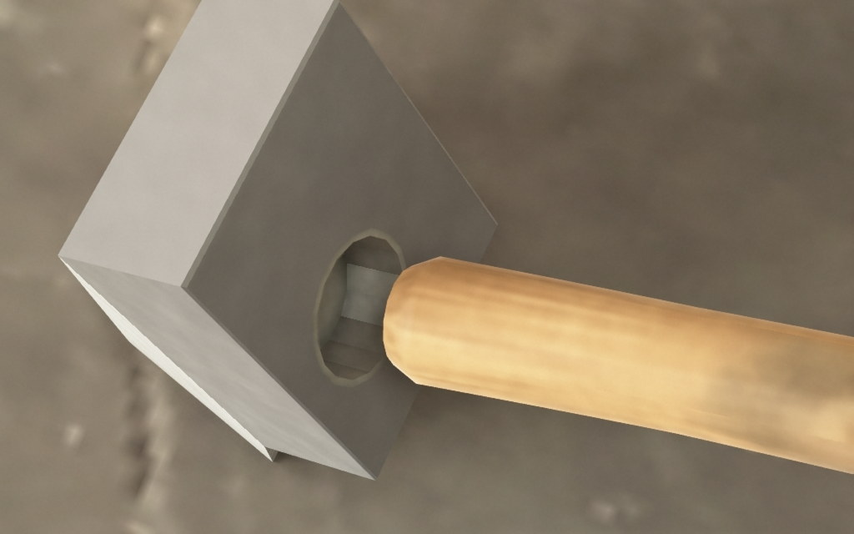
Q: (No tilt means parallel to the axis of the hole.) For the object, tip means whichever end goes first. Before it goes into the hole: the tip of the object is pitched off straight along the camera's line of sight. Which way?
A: Toward the lens
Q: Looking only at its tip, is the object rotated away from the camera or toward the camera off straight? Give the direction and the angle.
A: Toward the camera, 7°
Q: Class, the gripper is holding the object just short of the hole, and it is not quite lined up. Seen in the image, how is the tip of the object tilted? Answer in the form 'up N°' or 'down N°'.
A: down 4°
